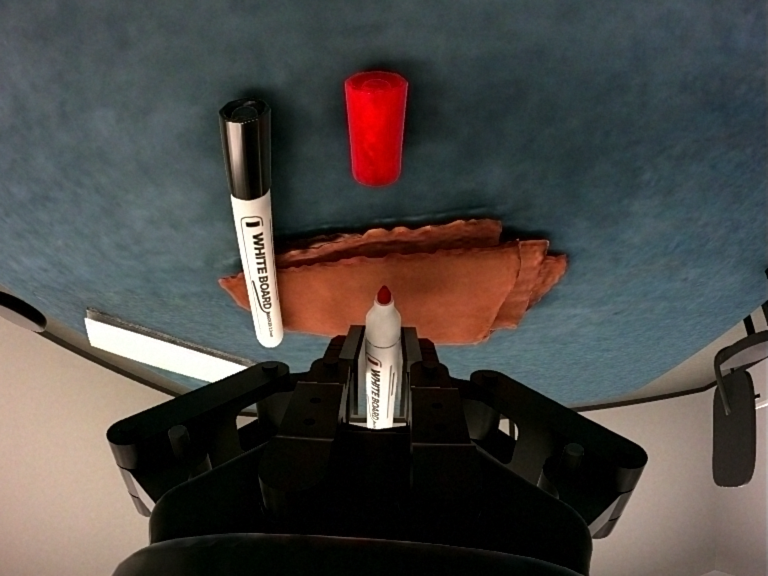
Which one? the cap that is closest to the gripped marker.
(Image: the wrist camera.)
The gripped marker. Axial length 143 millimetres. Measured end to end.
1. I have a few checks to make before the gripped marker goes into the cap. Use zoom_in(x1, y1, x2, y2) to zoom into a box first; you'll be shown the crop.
zoom_in(270, 140, 510, 380)
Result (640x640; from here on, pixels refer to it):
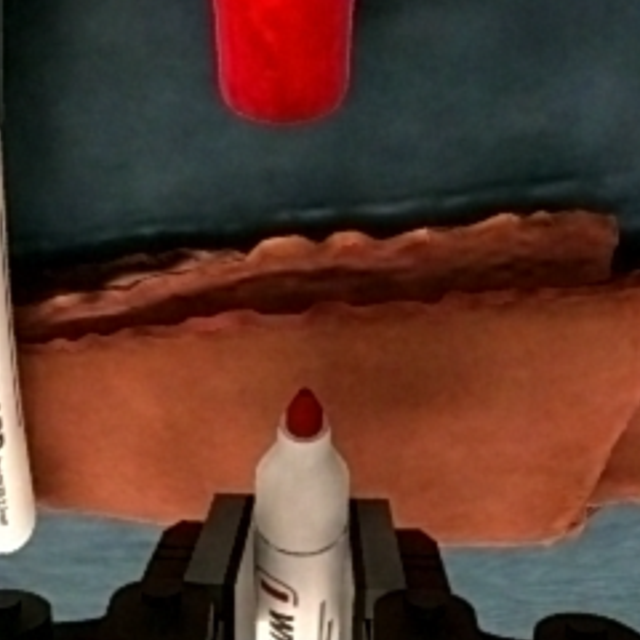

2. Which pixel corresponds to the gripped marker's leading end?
x=305, y=392

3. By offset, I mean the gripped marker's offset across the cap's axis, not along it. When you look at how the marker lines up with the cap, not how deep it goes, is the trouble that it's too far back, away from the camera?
No

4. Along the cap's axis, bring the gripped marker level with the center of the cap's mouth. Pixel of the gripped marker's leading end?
x=308, y=216

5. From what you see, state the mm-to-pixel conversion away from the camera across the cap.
4.8

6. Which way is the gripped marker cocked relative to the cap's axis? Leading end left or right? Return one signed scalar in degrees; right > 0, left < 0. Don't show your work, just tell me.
1

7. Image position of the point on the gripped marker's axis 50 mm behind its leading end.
x=298, y=599

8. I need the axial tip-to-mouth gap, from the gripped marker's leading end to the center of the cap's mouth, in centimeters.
2.93 cm

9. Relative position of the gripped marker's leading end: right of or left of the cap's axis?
right

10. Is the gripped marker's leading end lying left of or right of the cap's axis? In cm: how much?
right, 0.27 cm

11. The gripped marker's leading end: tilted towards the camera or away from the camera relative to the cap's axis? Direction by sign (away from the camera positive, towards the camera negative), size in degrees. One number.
5

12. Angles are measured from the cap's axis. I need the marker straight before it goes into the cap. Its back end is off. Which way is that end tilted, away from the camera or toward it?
Toward the camera.

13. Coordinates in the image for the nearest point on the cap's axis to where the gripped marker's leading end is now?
x=284, y=261

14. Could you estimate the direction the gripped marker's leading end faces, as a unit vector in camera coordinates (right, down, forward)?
[0.02, -0.67, -0.74]

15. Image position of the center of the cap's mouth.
x=283, y=86
